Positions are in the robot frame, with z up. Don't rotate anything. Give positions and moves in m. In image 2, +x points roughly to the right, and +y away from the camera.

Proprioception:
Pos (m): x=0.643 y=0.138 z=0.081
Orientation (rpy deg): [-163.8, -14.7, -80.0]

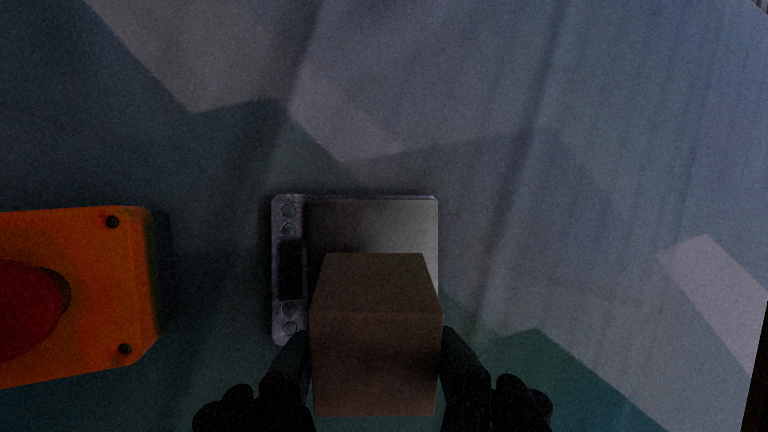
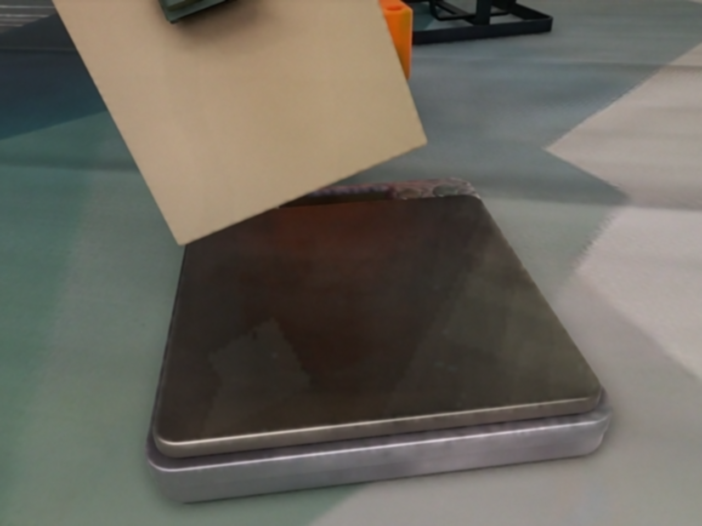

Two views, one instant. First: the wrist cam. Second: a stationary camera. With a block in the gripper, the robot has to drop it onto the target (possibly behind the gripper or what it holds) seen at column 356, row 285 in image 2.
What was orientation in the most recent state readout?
[-163.8, -14.7, -80.0]
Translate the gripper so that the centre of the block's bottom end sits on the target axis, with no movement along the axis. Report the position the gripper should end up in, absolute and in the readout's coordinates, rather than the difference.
x=0.658 y=0.129 z=0.081
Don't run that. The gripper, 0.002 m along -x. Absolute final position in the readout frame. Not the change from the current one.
x=0.641 y=0.138 z=0.081
